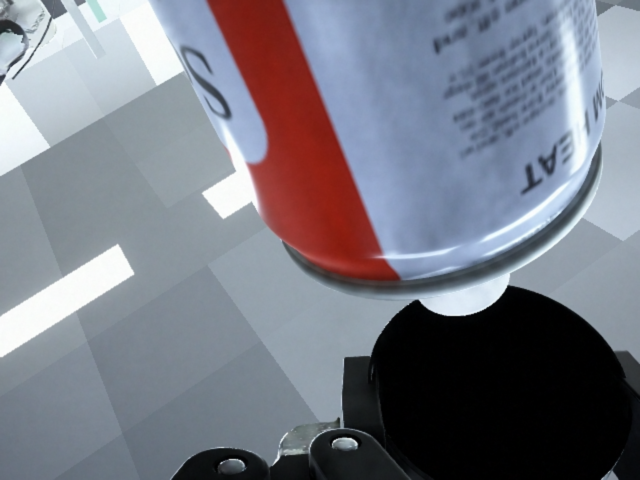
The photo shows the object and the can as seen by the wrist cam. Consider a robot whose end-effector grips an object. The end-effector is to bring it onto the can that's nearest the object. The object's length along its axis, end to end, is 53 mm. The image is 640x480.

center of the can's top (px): [462, 282]
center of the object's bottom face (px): [496, 381]
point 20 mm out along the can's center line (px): [484, 352]
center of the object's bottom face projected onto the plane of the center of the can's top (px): [464, 275]
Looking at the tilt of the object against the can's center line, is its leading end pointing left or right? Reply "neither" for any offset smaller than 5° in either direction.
right
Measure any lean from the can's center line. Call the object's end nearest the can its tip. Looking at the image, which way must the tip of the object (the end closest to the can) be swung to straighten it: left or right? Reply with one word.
left
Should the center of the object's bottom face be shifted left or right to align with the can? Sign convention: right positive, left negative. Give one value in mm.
-0.7
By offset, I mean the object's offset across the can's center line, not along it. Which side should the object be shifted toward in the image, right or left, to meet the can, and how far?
Left, 0.7 mm
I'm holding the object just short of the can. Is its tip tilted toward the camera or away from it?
Toward the camera.
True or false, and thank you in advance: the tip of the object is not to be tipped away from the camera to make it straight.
False
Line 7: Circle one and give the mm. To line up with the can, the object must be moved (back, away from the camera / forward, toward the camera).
Forward, toward the camera, 1.4 mm
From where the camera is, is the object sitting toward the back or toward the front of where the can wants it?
back
